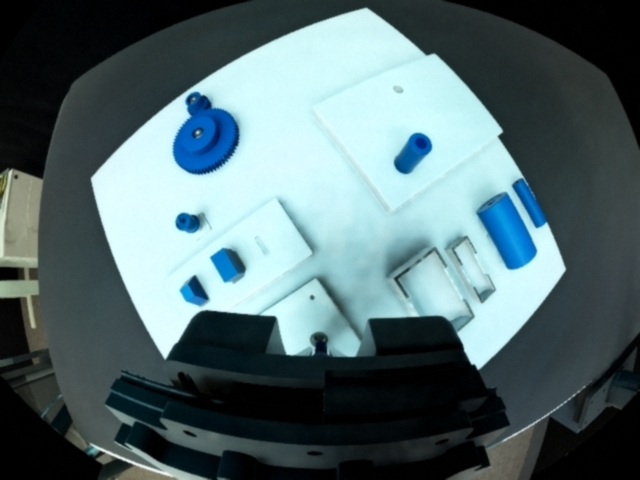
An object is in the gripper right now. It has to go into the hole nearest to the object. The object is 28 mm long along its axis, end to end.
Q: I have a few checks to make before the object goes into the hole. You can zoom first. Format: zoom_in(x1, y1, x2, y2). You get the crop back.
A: zoom_in(280, 290, 380, 390)
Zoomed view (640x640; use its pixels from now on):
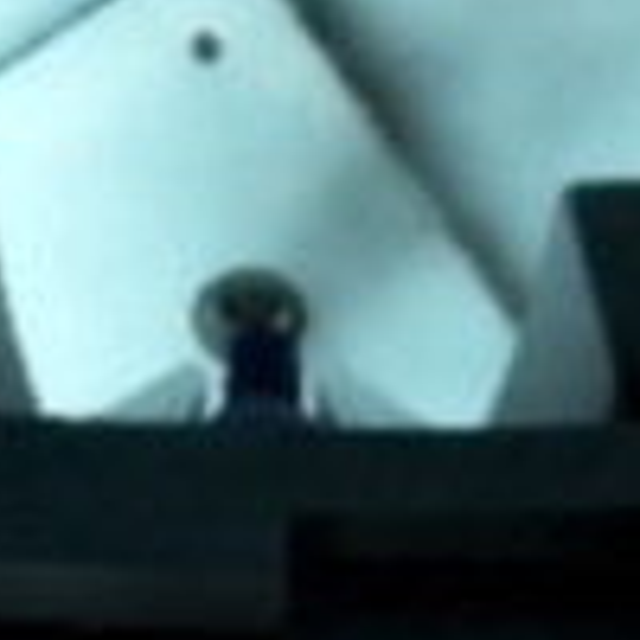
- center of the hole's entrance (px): [249, 319]
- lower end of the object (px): [263, 355]
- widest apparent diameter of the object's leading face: 74 px
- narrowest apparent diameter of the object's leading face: 63 px
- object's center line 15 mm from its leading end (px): [260, 420]
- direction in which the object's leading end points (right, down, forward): [0.02, -0.06, 1.00]
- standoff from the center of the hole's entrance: 1.8 mm
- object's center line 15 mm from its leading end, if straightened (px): [262, 401]
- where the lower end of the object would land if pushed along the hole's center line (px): [263, 350]

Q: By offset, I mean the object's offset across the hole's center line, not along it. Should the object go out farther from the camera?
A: No

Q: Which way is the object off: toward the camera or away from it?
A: Away from the camera, 3.8 mm.

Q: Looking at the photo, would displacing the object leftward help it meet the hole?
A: Yes

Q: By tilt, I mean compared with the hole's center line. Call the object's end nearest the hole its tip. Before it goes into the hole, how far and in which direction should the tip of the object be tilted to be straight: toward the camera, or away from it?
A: 9° away from the camera
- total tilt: 9°
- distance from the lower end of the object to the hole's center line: 4.1 mm
